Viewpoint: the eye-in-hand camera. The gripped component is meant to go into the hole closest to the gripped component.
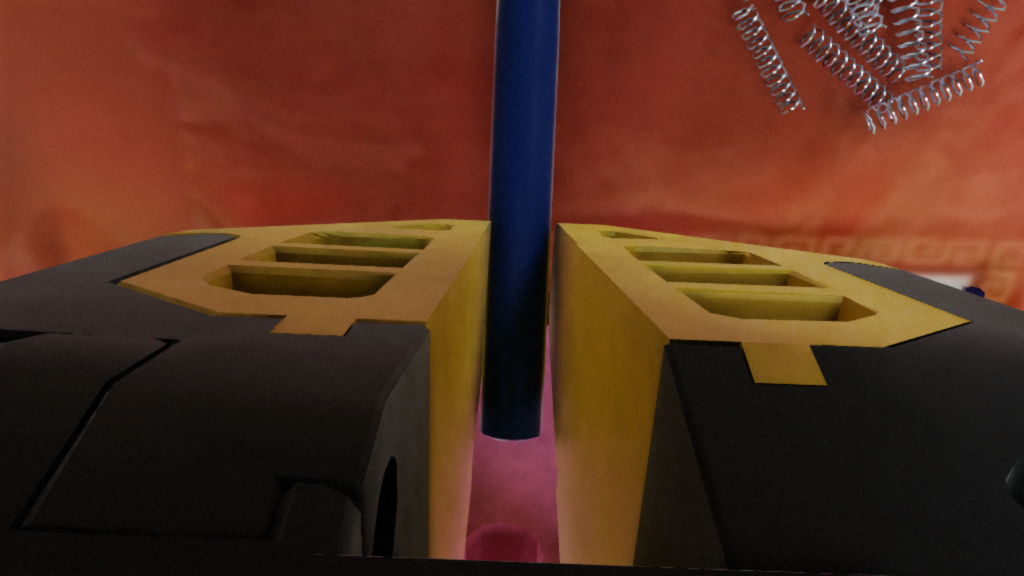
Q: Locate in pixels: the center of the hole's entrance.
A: [501, 555]

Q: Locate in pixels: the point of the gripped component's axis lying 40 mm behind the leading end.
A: [525, 75]

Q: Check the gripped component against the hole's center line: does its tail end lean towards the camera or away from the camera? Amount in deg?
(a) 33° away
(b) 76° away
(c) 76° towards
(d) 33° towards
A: a

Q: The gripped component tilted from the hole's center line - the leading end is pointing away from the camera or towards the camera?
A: towards

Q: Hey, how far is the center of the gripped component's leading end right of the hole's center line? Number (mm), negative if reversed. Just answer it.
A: 0.5

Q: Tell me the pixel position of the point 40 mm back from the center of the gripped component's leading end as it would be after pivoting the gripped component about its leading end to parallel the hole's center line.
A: [524, 123]

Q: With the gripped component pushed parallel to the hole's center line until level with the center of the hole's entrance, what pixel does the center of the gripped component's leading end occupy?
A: [505, 557]

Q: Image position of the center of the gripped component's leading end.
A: [510, 436]

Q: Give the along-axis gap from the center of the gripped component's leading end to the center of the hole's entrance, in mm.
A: 22.5 mm

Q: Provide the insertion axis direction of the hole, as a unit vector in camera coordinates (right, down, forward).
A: [-0.03, 0.78, 0.63]

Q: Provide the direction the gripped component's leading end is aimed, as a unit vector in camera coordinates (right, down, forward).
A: [-0.04, 0.99, 0.11]

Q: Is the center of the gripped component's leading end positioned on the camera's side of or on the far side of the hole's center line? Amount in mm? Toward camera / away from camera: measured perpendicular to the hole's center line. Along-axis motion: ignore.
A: camera's side, 0.3 mm

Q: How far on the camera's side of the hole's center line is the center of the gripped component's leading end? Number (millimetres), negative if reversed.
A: 0.3

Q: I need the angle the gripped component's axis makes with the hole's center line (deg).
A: 33°
